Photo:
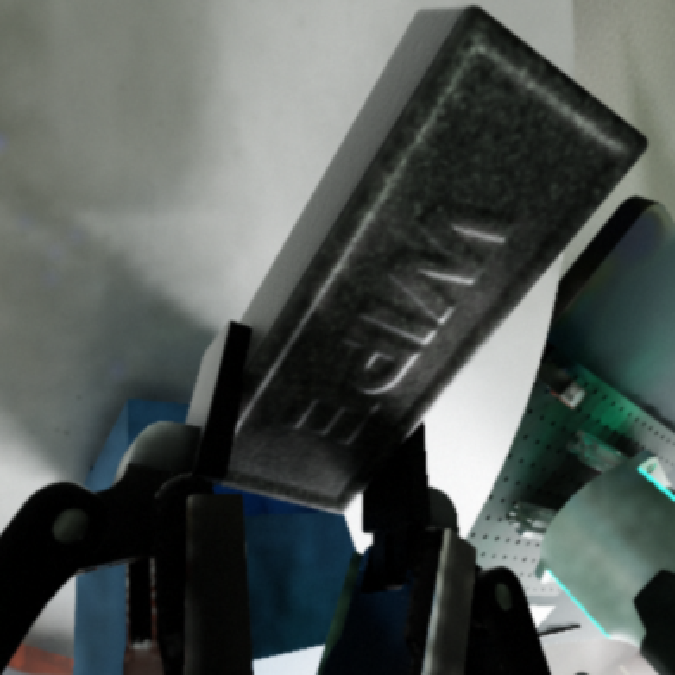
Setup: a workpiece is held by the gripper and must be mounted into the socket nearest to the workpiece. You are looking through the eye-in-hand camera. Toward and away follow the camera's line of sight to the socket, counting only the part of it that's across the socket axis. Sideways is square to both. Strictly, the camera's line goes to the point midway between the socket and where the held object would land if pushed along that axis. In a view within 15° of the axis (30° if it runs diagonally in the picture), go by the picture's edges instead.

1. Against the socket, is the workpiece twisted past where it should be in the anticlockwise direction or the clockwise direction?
clockwise
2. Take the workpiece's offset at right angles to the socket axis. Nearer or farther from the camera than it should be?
nearer
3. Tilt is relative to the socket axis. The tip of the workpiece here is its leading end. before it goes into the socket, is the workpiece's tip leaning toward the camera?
yes
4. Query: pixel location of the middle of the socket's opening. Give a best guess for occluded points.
(245, 468)
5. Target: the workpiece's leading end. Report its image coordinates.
(267, 455)
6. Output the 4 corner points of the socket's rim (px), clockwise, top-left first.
(167, 422), (296, 431), (321, 512), (174, 518)
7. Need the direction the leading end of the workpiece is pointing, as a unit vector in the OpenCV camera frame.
[-0.50, 0.79, 0.35]
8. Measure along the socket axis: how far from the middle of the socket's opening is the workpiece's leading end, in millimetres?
22 mm
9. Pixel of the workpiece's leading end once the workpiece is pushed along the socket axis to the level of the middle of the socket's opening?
(237, 497)
